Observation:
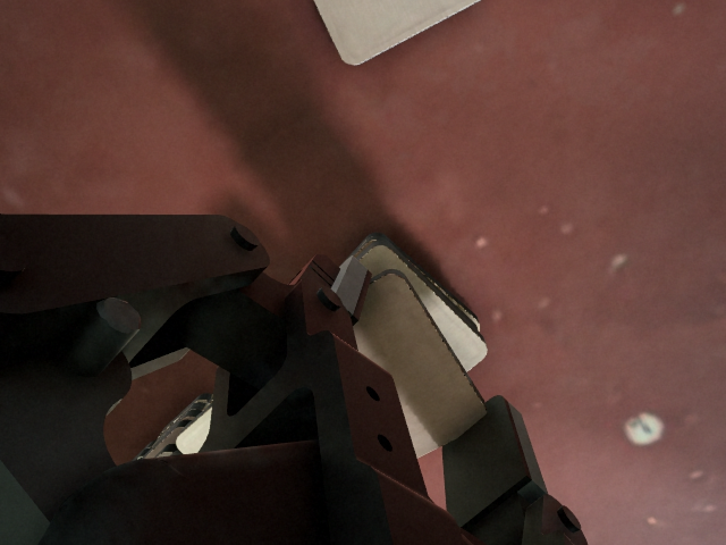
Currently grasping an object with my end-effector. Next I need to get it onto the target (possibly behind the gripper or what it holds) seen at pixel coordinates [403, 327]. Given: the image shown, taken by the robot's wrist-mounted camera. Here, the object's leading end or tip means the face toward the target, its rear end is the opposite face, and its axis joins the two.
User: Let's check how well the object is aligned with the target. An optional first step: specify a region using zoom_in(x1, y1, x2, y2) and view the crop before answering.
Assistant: zoom_in(240, 160, 570, 490)
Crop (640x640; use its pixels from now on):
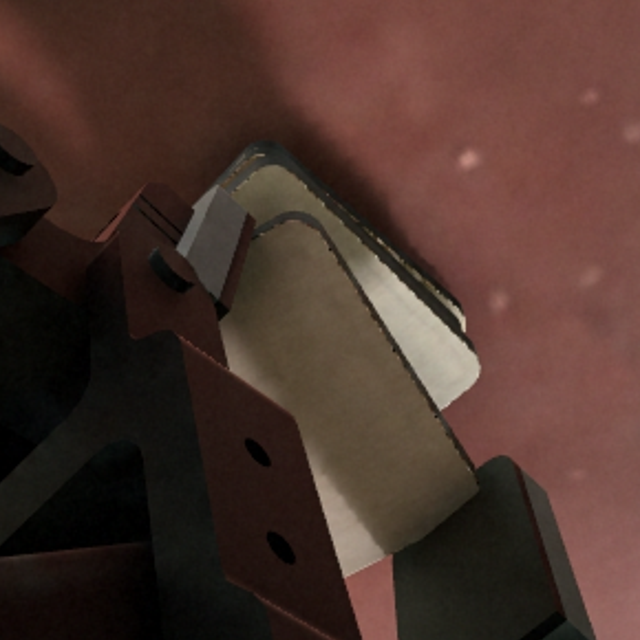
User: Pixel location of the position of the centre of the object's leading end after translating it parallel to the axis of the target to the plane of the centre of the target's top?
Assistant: [312, 328]
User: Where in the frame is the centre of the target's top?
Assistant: [316, 324]
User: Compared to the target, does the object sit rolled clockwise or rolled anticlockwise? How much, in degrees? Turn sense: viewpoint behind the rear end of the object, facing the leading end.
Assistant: clockwise, 13°
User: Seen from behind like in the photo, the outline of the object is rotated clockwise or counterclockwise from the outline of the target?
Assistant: clockwise
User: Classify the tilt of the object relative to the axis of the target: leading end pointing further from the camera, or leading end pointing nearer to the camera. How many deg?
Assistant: further, 3°
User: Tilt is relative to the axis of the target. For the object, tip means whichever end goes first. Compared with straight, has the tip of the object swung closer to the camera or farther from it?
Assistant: farther
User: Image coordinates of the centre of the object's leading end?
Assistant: [307, 396]
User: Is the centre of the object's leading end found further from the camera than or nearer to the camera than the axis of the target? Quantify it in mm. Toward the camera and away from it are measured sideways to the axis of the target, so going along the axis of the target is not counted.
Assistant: further, 0.8 mm
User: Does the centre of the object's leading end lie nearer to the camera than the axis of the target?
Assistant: no
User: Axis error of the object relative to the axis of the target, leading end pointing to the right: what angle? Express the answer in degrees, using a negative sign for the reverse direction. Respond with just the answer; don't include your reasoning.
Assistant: 0
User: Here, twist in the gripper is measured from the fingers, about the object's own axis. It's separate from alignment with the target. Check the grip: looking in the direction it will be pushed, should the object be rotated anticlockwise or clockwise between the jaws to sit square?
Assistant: It should be rotated anticlockwise between the jaws.
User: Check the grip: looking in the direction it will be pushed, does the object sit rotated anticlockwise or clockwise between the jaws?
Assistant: It sits rotated clockwise between the jaws.
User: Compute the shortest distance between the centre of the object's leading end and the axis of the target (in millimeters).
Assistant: 0.9 mm
